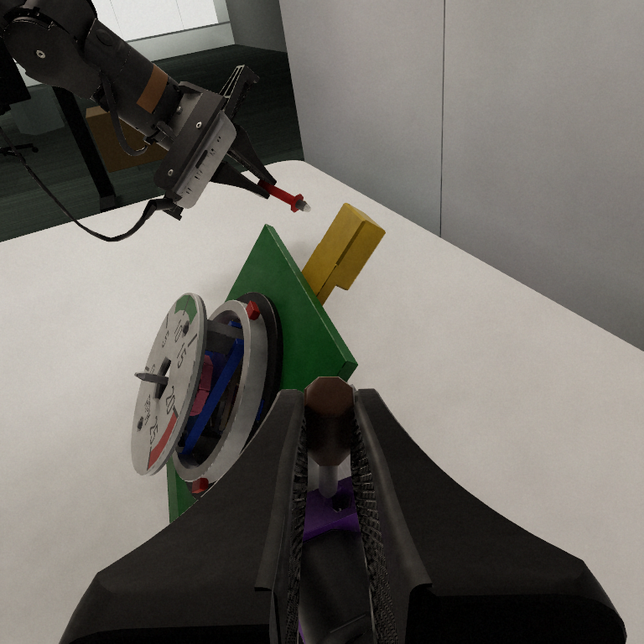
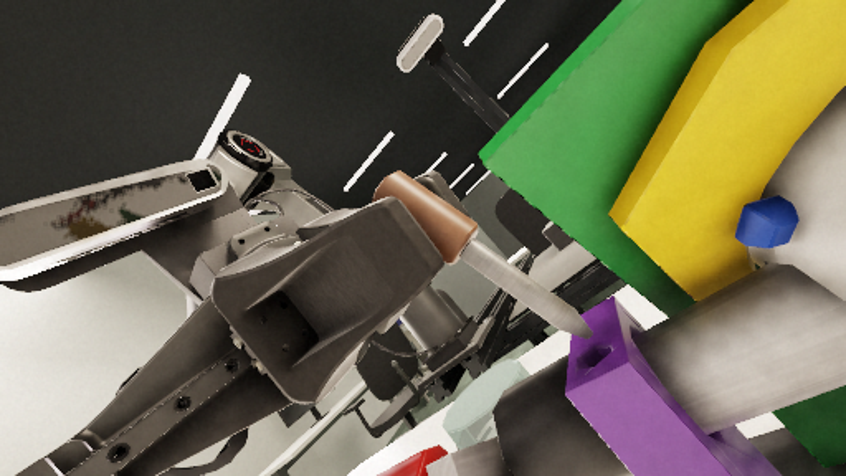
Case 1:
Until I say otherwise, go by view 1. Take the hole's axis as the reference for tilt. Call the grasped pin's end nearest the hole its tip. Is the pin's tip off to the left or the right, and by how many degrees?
The left, 6°
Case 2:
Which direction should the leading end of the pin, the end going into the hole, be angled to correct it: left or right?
right
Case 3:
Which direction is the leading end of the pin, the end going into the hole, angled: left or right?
left
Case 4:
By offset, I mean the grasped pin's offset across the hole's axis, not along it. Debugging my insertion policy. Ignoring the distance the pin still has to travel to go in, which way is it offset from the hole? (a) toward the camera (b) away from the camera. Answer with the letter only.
b
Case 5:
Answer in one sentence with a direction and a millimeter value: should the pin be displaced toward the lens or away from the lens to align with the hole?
It should be displaced 0.8 mm toward the lens.
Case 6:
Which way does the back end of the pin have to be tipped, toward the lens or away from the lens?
Away from the lens
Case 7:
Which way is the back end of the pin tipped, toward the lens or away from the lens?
Toward the lens
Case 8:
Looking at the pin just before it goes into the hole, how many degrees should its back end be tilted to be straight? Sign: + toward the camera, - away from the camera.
-13°
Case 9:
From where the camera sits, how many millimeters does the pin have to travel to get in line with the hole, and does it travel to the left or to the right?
3.3 mm, to the right
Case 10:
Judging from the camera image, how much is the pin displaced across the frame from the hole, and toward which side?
3.3 mm toward the left
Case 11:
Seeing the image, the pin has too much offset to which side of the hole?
The left
